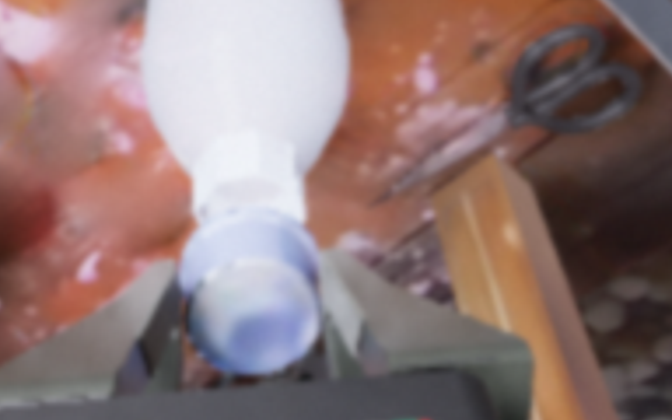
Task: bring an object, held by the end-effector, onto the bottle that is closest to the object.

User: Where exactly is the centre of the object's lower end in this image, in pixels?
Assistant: (251, 268)
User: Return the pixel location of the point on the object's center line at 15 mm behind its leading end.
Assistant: (252, 306)
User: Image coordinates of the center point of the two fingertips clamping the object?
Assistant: (250, 280)
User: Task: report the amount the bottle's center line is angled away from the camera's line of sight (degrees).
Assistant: 44
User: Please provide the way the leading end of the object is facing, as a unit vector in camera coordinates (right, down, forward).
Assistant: [-0.08, -0.34, 0.94]
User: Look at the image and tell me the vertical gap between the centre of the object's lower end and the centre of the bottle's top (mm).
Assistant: 12.4
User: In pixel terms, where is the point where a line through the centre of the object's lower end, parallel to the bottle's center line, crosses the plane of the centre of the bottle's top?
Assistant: (250, 230)
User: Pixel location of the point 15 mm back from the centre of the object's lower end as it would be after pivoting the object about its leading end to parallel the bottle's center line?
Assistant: (252, 319)
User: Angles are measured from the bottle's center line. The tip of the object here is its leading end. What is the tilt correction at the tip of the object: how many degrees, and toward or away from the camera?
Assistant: 14° toward the camera
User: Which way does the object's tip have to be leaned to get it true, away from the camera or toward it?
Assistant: Toward
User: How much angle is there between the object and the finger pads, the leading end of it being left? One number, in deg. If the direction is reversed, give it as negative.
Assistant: 0
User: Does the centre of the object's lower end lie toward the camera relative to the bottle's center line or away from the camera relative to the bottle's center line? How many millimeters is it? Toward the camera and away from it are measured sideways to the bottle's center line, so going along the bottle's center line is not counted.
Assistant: 5.7 mm away
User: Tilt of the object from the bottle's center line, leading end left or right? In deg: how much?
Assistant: 1 degree left
